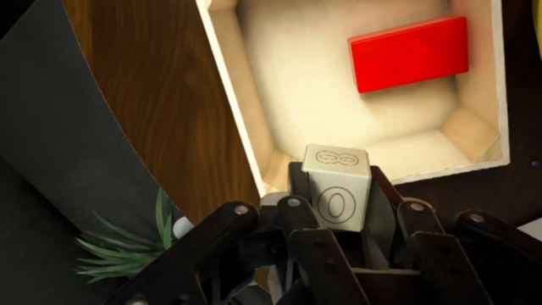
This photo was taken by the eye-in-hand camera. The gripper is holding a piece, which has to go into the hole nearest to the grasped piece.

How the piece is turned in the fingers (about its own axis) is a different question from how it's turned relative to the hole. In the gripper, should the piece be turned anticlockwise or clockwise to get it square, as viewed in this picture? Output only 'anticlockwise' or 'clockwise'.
anticlockwise
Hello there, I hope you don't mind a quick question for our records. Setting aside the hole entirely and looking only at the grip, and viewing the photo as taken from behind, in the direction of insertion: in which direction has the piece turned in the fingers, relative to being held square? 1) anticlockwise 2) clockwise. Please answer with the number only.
2
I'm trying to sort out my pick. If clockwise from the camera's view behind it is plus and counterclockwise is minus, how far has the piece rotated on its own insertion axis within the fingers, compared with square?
10°
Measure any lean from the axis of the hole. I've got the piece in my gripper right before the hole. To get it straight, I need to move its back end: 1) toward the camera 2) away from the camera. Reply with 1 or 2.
2
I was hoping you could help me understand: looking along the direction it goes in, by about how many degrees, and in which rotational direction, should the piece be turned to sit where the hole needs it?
3° counterclockwise
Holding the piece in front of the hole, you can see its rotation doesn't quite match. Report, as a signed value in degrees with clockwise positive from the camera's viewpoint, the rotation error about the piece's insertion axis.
+3 degrees
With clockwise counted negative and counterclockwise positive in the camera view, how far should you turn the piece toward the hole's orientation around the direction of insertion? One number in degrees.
+3°
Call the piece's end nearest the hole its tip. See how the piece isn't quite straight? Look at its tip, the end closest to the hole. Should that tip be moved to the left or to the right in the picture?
Right
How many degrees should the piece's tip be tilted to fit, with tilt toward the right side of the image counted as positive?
15°
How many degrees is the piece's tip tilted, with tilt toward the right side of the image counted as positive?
-15°
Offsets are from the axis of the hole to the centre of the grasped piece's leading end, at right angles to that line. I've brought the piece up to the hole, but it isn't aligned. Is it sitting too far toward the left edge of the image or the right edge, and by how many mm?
The right edge, 3 mm
